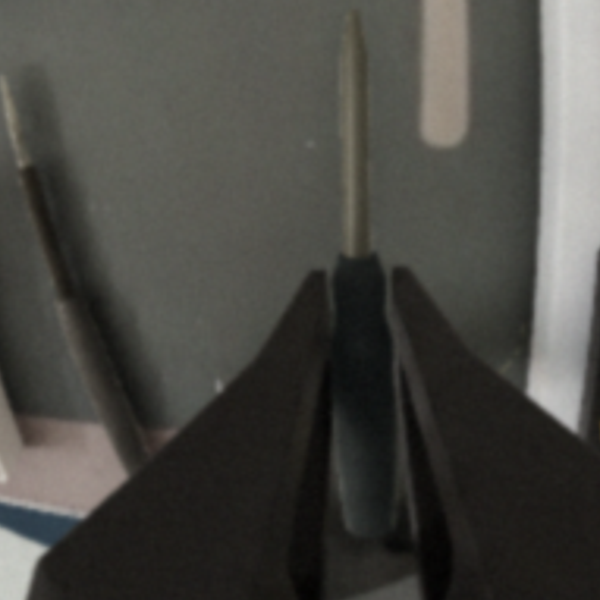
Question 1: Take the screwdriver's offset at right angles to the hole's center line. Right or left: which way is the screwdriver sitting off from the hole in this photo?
left

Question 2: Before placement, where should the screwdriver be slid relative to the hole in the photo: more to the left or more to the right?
It should be slid more to the right.

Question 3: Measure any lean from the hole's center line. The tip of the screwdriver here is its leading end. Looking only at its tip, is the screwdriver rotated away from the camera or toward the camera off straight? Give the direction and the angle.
Toward the camera, 9°
